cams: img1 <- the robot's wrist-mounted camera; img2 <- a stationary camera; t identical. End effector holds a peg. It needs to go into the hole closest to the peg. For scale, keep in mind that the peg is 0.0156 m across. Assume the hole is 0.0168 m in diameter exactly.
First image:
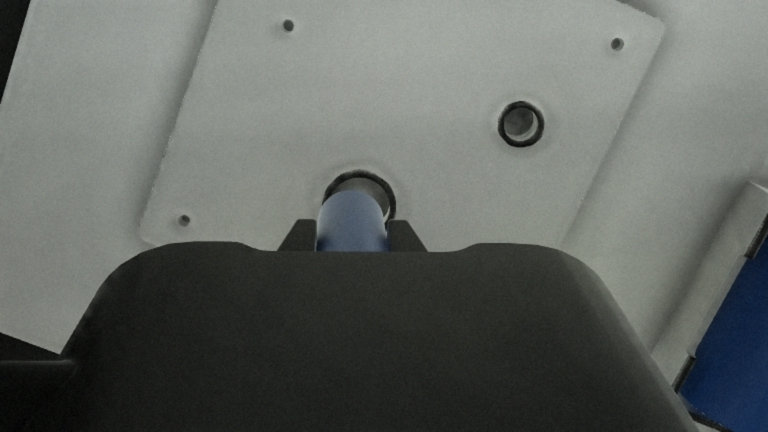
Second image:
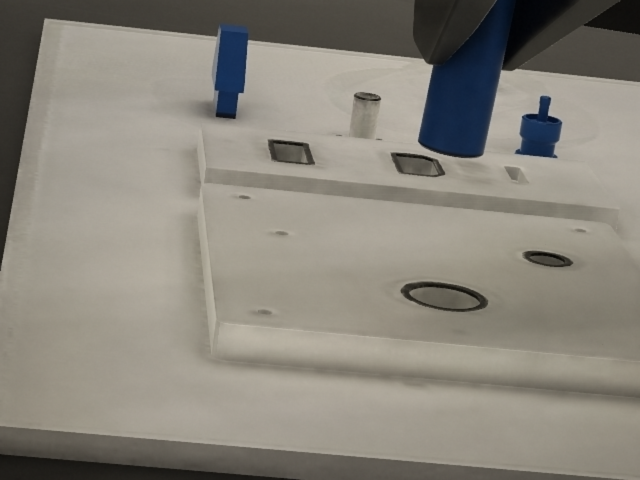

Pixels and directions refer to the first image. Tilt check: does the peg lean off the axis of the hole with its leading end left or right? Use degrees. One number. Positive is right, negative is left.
-3

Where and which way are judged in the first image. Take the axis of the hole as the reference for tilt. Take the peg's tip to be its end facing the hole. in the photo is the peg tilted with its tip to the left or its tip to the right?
left

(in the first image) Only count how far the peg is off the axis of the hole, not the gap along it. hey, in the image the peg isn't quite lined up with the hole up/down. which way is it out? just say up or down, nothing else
up

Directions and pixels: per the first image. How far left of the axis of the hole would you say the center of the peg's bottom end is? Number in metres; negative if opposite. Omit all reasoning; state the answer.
+0.001

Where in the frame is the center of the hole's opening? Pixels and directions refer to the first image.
(359, 207)

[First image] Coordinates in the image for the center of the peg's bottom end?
(350, 220)

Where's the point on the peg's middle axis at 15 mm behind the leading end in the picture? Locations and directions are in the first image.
(351, 240)

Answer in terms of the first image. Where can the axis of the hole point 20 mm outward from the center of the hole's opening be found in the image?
(356, 227)

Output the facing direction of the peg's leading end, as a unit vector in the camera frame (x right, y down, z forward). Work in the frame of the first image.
[-0.05, -0.28, 0.96]

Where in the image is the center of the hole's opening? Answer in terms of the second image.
(444, 296)

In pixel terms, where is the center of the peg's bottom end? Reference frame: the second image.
(450, 149)

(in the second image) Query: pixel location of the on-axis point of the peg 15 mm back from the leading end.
(463, 86)

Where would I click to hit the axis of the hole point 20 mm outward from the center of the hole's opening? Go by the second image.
(457, 215)

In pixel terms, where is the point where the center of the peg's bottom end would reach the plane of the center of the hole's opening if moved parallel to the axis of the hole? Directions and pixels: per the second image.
(429, 287)

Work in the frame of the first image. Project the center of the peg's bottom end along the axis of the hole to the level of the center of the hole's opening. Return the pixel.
(356, 186)
